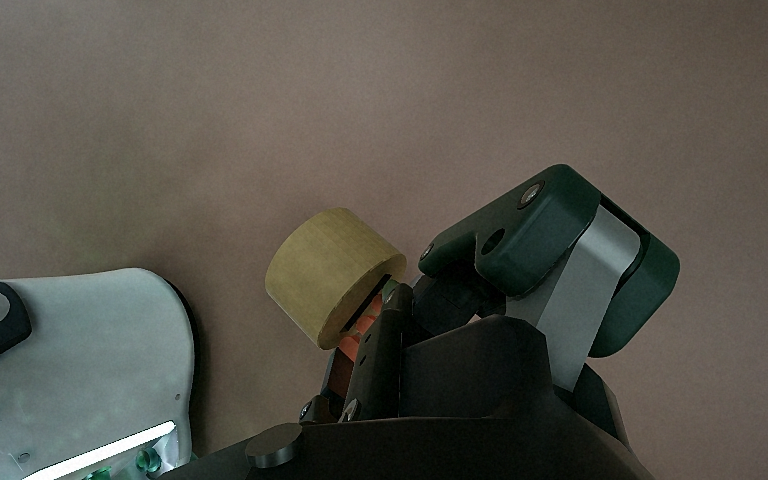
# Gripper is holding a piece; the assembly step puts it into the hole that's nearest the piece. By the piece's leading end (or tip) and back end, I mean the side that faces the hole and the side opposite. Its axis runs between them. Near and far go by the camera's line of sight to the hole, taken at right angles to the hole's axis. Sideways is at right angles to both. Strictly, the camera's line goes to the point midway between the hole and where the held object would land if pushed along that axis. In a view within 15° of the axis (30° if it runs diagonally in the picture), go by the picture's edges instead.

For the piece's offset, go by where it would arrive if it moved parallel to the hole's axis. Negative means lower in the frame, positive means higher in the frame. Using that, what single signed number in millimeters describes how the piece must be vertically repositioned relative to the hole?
+6.4 mm
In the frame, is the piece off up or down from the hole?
down
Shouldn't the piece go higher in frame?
Yes
